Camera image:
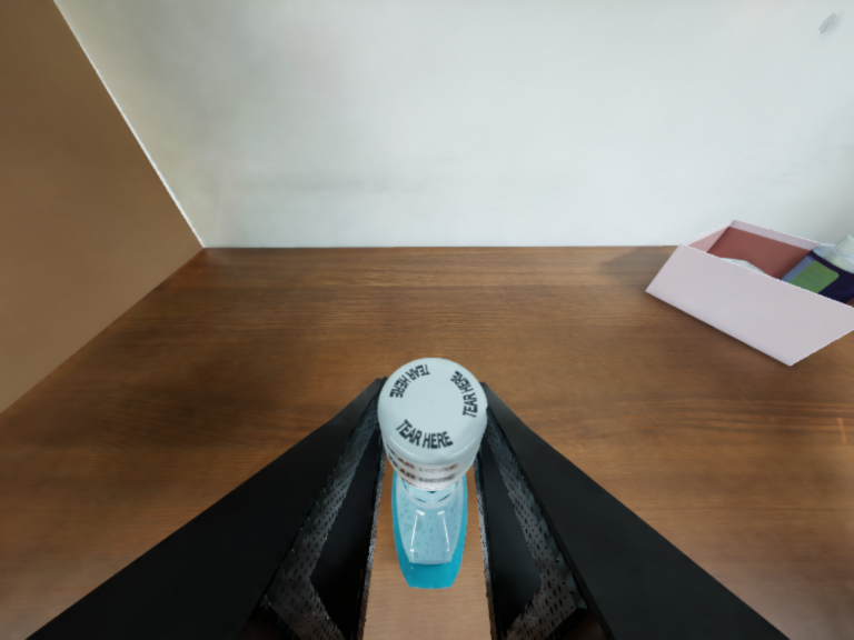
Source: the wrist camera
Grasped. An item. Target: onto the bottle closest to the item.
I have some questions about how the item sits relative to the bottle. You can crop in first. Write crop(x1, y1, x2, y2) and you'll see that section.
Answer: crop(330, 390, 490, 550)
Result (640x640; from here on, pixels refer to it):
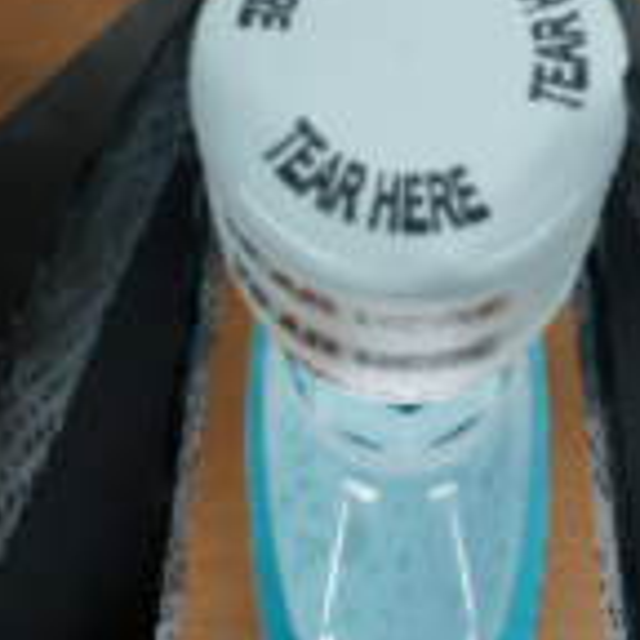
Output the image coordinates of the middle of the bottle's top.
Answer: (400, 283)
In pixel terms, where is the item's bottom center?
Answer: (402, 203)
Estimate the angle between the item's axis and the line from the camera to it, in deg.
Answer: 18°
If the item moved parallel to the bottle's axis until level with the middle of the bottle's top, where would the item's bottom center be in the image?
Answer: (399, 279)
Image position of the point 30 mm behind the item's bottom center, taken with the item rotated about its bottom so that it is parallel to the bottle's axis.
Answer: (409, 41)
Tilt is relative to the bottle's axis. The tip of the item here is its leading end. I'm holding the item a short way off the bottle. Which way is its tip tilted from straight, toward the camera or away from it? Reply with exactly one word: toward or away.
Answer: away
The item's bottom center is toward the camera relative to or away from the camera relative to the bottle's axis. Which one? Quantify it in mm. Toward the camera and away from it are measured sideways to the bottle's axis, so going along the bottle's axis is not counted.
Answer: Away, 0.3 mm
